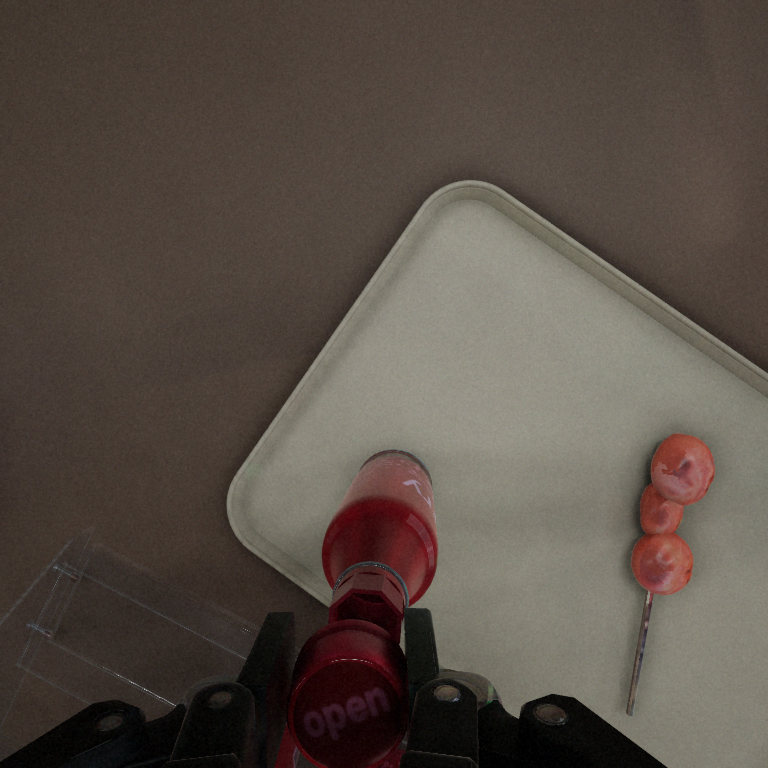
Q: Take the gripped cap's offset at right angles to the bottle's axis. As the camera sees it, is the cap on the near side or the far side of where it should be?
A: the near side
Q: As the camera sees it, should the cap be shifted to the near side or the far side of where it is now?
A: the far side
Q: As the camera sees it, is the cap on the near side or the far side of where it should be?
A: the near side
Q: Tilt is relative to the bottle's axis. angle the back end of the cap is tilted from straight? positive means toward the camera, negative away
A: +3.8°
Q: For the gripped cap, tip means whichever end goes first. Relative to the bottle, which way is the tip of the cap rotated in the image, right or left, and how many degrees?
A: Left, 3.3 degrees
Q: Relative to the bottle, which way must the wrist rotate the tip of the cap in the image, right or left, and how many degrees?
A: Right, 3.3 degrees
